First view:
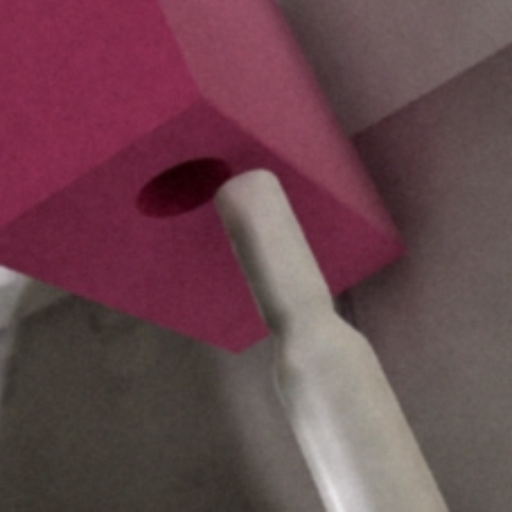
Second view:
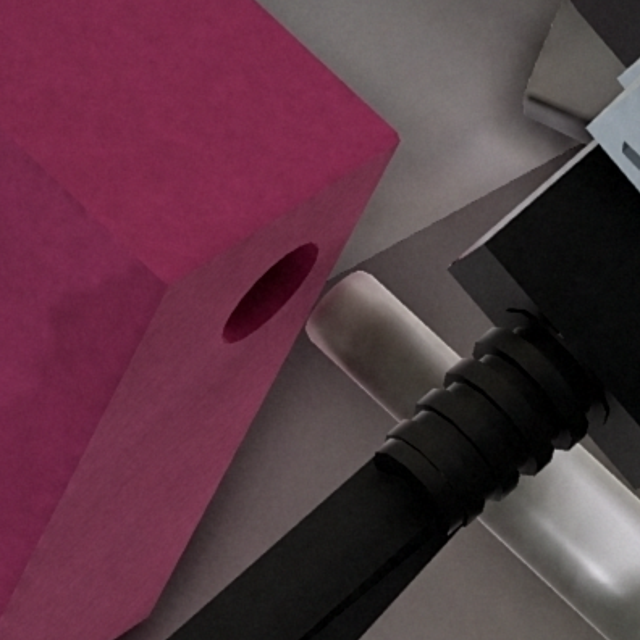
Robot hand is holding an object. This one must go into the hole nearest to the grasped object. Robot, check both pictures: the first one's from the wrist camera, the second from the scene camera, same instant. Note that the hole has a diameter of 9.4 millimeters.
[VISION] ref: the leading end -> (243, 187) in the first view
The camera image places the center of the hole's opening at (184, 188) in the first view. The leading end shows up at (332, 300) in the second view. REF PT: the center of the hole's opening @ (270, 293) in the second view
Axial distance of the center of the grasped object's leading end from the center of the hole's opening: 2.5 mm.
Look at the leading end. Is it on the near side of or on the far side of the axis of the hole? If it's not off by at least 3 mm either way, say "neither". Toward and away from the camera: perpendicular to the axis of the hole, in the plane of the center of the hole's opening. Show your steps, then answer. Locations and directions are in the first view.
The first view: leading end at (243, 187), hole at (184, 188)
The second view: leading end at (332, 300), hole at (270, 293)
Let g be the gap along the axis, d the offset away from the first view's camera, and s the offset to the right in the first view
s ≈ 5.0 mm
In the first view it looks 2.0 mm out along the axis: 0.89 g + 0.46 d - 0.01 s = 2.0
In the second view it looks -2.7 mm across the axis (down is positive): 0.87 d - 0.49 s = -2.7
Solving: g = 2.5 mm, d = -0.3 mm
=> neither
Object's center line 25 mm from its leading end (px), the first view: (357, 442)
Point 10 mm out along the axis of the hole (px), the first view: (224, 282)
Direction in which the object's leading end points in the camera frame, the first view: [-0.38, -0.76, 0.53]
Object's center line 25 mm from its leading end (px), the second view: (588, 536)
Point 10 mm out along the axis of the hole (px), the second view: (371, 388)
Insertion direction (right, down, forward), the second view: [-0.70, -0.67, 0.25]
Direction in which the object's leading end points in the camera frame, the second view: [-0.70, -0.66, 0.27]
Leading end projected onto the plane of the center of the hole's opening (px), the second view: (308, 276)
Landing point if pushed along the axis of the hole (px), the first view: (233, 165)
